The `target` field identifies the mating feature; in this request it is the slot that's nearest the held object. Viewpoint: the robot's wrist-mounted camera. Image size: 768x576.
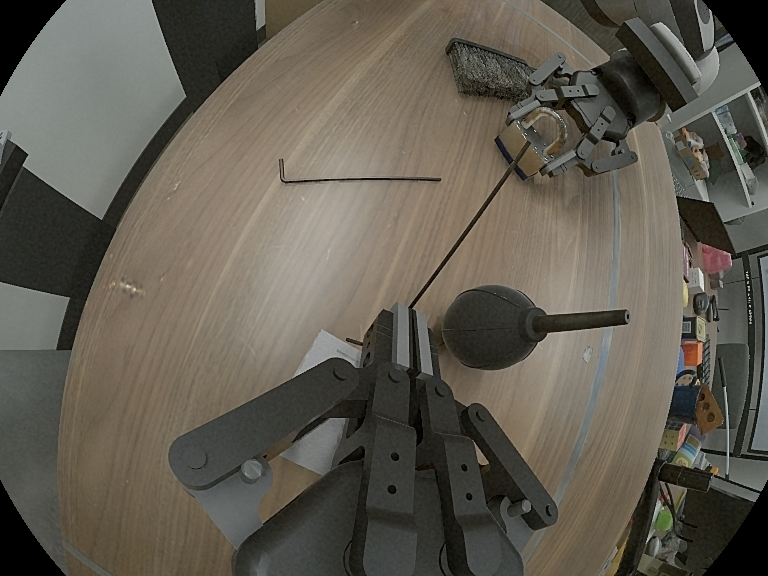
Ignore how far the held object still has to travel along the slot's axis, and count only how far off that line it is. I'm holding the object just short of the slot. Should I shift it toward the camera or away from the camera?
I should shift it toward the camera.
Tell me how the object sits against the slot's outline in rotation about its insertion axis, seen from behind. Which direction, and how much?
Counterclockwise, 16 degrees
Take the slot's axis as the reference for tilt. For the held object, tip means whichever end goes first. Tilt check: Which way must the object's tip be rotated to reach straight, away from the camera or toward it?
The tip must be rotated 14° toward the camera.
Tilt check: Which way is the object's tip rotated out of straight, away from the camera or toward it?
The tip is rotated 14° away from the camera.
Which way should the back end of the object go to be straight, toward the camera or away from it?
Away from the camera, by 14°.
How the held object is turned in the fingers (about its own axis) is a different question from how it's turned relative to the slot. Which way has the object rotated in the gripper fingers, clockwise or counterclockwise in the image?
Counterclockwise
